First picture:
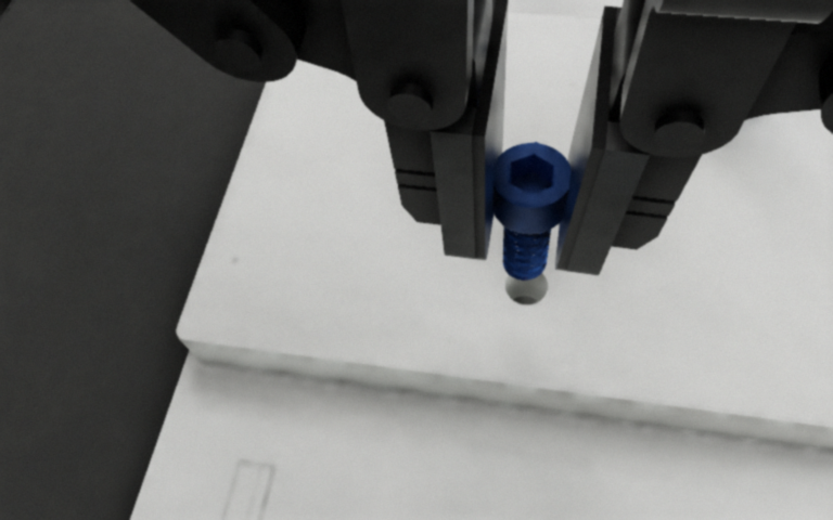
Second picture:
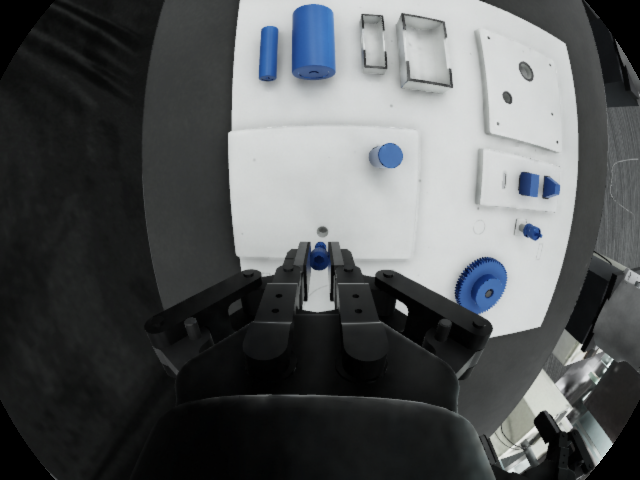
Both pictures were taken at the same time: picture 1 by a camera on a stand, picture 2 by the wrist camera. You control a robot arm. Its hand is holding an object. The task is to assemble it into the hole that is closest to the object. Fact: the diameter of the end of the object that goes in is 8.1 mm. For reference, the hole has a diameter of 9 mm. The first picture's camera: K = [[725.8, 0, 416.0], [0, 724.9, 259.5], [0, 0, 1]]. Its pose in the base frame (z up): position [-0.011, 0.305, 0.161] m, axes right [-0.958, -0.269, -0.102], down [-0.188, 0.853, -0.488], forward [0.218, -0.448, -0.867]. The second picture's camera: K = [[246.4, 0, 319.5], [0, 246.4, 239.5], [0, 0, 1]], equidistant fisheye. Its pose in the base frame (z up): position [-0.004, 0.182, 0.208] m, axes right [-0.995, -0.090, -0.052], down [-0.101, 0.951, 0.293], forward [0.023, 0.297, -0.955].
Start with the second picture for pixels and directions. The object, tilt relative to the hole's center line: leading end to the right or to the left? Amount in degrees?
left, 1°
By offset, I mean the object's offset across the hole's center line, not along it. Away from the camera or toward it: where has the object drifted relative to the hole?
Away from it
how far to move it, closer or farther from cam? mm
closer, 5.7 mm
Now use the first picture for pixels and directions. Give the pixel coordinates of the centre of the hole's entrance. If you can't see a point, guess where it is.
(526, 285)
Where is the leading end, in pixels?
(524, 262)
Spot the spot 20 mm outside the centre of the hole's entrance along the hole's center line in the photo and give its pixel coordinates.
(529, 237)
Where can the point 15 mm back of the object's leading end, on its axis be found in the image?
(527, 219)
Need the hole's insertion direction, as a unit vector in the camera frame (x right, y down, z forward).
[0.10, 0.49, 0.87]
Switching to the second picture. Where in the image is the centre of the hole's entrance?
(322, 232)
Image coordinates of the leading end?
(320, 247)
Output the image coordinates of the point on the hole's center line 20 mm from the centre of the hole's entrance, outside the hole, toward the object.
(321, 239)
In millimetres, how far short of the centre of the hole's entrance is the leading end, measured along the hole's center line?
20.2 mm
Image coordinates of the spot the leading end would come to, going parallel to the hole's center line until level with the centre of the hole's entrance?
(321, 238)
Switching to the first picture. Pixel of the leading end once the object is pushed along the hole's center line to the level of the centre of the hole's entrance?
(521, 308)
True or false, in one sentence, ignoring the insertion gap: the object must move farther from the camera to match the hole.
True, it must move farther from the camera.
